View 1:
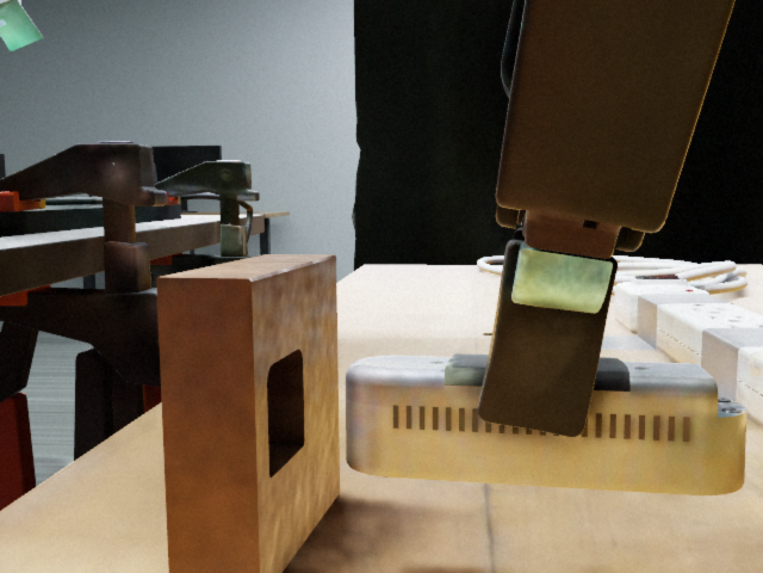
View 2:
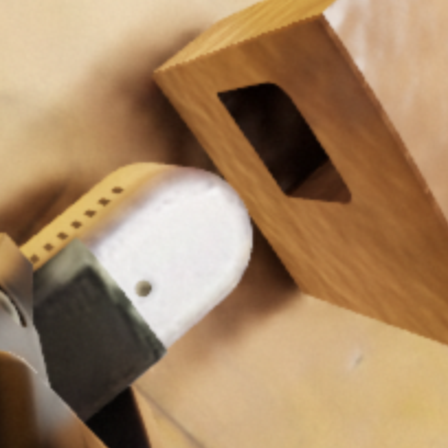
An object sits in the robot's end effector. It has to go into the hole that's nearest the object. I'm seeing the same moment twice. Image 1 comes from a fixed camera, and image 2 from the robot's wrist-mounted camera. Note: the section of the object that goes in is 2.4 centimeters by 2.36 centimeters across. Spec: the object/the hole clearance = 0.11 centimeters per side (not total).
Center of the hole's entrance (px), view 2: (283, 145)
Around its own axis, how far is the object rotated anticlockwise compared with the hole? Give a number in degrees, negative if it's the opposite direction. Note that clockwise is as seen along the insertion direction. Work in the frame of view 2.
-2
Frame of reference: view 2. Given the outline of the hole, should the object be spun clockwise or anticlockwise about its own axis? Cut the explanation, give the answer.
Anticlockwise
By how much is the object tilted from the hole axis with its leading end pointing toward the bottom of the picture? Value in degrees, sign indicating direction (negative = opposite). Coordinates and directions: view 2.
-1
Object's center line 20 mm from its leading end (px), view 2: (127, 267)
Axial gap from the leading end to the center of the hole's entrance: 15.8 mm
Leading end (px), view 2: (214, 190)
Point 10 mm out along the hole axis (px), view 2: (243, 180)
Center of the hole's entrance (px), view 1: (287, 409)
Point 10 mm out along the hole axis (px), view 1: (326, 411)
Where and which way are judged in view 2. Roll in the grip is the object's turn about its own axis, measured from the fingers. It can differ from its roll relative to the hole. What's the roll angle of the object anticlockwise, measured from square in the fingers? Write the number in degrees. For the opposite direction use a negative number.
-3
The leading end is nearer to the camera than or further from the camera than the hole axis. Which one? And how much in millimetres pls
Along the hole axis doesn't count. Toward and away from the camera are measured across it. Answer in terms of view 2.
1.6 mm nearer
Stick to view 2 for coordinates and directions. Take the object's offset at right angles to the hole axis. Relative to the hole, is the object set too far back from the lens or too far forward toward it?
Too far forward toward the lens, 1.6 mm.
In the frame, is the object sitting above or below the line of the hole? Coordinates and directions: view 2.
Above
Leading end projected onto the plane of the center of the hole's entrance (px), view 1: (283, 408)
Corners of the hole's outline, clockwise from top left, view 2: (214, 93), (278, 79), (359, 205), (285, 196)
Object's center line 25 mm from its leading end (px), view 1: (453, 416)
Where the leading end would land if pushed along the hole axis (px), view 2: (278, 134)
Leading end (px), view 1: (347, 411)
